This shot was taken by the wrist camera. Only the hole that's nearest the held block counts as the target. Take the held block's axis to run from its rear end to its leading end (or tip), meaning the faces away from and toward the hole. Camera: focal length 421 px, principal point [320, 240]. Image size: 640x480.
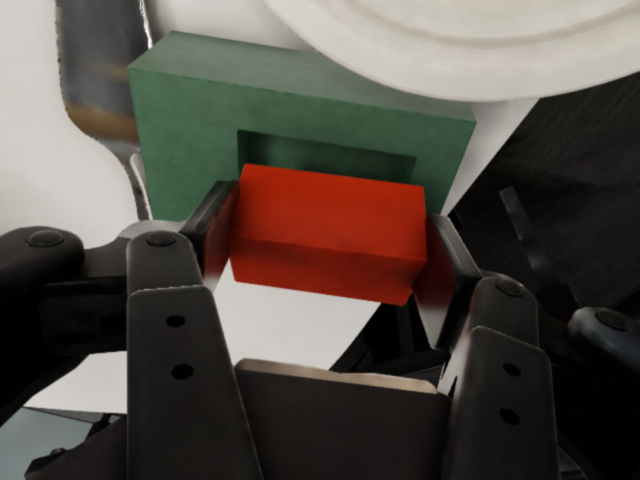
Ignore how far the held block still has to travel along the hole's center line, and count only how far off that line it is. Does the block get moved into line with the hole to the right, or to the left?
left
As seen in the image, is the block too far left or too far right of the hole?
Too far right
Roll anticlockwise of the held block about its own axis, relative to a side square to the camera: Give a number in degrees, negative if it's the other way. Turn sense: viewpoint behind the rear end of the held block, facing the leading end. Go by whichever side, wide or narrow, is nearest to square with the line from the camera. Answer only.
-1.5
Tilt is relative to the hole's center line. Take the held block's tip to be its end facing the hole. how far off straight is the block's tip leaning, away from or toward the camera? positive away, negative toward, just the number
-13.3°
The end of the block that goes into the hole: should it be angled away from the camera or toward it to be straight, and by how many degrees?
Away from the camera, 13.3°
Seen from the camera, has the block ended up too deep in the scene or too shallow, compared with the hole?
Too deep
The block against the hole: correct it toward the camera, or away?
toward the camera
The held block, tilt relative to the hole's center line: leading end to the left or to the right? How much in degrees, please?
0.0°
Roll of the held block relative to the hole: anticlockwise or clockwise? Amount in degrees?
1.3° anticlockwise
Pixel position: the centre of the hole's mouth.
[321, 183]
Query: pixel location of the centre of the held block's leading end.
[330, 202]
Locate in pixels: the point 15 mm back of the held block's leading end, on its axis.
[325, 237]
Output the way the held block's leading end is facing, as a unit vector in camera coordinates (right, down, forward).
[0.10, -0.81, 0.58]
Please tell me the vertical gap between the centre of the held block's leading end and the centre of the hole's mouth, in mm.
9.5
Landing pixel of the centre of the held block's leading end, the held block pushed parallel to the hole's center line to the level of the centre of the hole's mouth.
[331, 186]
